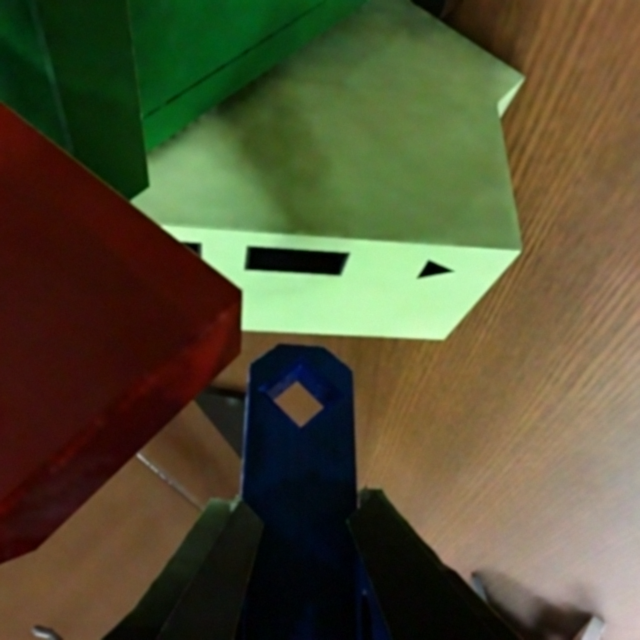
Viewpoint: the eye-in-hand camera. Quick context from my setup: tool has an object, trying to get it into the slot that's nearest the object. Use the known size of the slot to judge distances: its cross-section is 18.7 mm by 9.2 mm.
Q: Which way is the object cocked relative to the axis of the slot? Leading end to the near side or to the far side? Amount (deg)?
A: Far side, 9°

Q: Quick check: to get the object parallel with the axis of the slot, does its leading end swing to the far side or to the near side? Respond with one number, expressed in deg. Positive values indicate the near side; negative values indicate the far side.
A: 9

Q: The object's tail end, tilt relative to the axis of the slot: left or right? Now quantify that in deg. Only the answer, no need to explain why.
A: Left, 1°

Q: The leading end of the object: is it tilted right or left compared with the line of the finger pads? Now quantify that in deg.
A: 0°

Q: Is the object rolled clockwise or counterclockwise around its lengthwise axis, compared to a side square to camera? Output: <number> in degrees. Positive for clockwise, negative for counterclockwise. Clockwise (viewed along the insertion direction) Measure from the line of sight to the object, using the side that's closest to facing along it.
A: 6

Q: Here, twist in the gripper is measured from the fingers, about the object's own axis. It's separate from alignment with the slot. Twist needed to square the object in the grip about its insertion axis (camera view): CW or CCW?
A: CCW

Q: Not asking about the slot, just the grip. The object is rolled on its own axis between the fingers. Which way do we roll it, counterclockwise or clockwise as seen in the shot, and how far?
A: Counterclockwise, 7°

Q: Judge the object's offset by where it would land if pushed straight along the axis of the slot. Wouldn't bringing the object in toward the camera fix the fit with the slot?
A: No

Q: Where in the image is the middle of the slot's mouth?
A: (296, 261)

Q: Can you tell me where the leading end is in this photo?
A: (299, 355)

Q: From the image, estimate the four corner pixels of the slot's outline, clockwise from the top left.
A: (250, 246), (346, 253), (337, 275), (247, 269)

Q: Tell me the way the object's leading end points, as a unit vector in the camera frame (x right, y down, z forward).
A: [0.00, -0.84, 0.54]

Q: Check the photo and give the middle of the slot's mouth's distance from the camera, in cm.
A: 12.9 cm

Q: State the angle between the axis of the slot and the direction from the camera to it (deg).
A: 61°

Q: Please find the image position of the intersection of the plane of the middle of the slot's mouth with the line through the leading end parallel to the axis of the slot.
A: (298, 253)
